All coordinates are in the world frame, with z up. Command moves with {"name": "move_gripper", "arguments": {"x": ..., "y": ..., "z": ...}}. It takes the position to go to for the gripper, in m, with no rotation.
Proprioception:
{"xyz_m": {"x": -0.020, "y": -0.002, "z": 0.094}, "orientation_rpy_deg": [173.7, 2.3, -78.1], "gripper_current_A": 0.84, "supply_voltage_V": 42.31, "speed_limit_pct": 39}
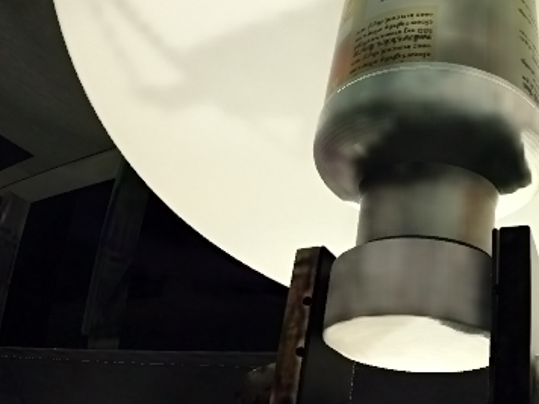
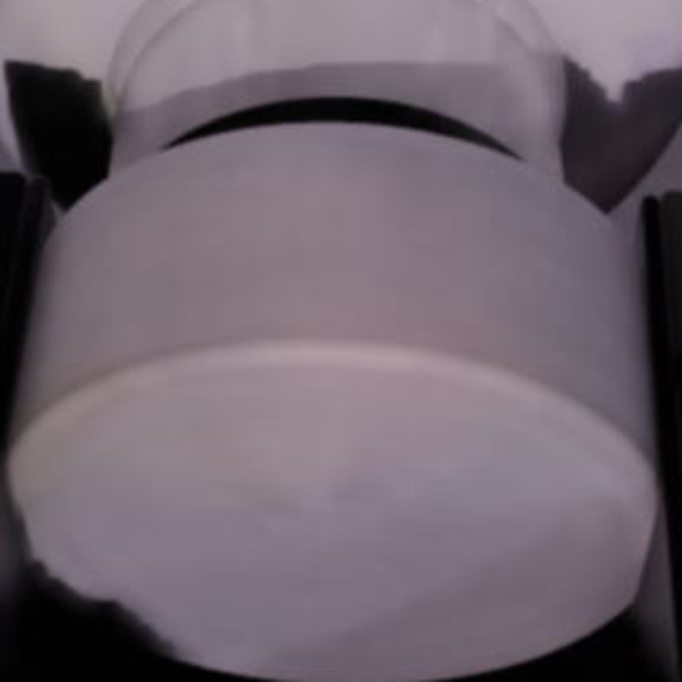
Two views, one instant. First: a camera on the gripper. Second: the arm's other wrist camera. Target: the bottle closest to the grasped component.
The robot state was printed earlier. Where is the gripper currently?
{"x": -0.020, "y": -0.002, "z": 0.094}

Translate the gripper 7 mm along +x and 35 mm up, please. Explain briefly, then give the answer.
Now at {"x": -0.020, "y": -0.002, "z": 0.094}
Move by {"x": 0.007, "y": 0.000, "z": 0.035}
x: -0.020 + 0.007 = -0.013
y: -0.002 + 0.000 = -0.002
z: 0.094 + 0.035 = 0.129
Answer: {"name": "move_gripper", "arguments": {"x": -0.013, "y": -0.002, "z": 0.129}}

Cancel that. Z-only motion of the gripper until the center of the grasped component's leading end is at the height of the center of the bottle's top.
{"name": "move_gripper", "arguments": {"x": -0.020, "y": -0.002, "z": 0.089}}
